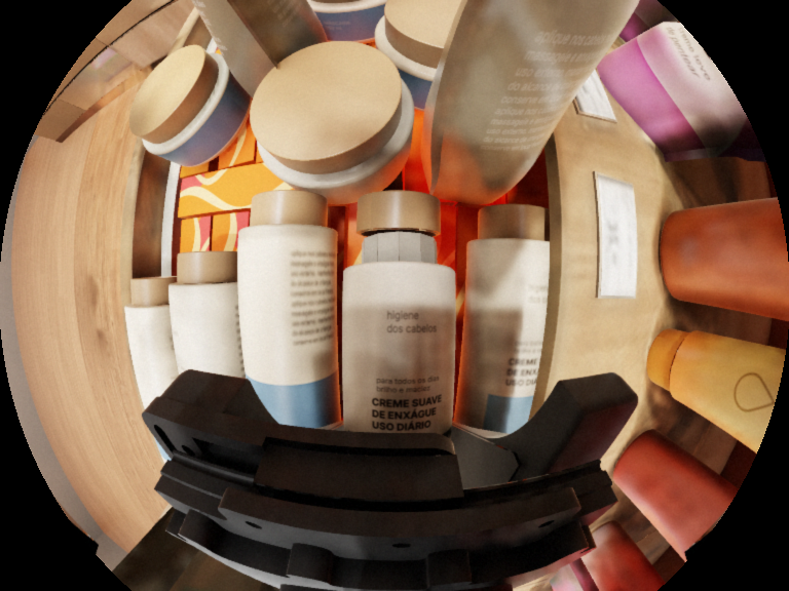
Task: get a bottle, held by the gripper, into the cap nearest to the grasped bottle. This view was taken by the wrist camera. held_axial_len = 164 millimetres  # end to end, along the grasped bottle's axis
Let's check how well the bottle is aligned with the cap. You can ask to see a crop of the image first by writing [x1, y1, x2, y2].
[220, 170, 520, 470]
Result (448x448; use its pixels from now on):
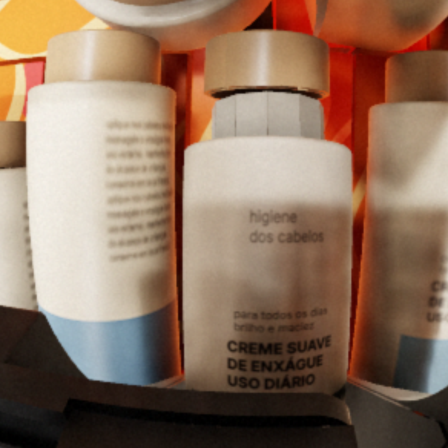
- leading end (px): (267, 108)
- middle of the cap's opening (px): (266, 96)
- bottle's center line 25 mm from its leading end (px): (267, 177)
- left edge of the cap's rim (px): (210, 96)
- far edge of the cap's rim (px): (266, 102)
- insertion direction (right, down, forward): [0.01, -0.99, -0.10]
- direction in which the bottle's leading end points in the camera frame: [0.01, -1.00, 0.07]
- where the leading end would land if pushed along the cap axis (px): (268, 95)

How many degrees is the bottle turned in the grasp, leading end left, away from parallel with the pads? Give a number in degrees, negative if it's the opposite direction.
0.2

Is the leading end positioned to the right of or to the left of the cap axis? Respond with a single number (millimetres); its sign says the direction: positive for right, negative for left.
0.5

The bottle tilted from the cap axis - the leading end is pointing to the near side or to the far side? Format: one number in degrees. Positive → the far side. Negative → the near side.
10.0

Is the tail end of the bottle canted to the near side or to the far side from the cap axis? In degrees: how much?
10.0° to the near side

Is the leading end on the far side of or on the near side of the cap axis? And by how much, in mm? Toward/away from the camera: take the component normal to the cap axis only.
Can't tell exactly from this view: probably between 17.0 mm to the near side and 3.0 mm to the far side. I'd look again from closer, or from another side.

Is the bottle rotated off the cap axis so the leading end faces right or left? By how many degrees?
0.3° left
